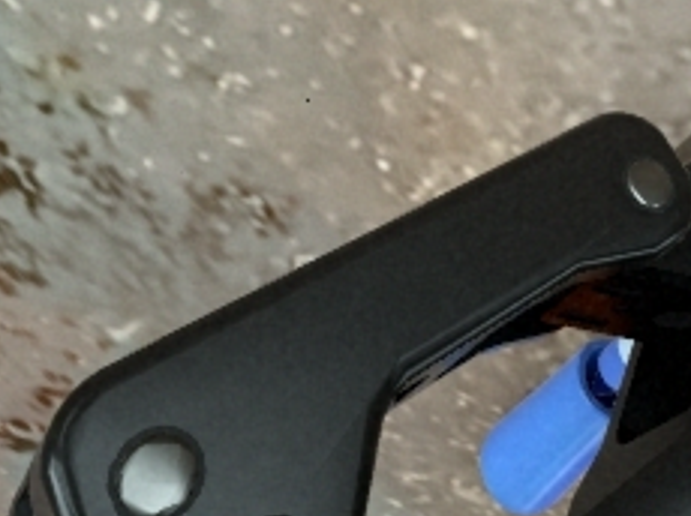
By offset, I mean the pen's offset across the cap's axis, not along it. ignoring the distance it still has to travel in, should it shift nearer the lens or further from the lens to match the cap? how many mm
further from the lens, 7.6 mm
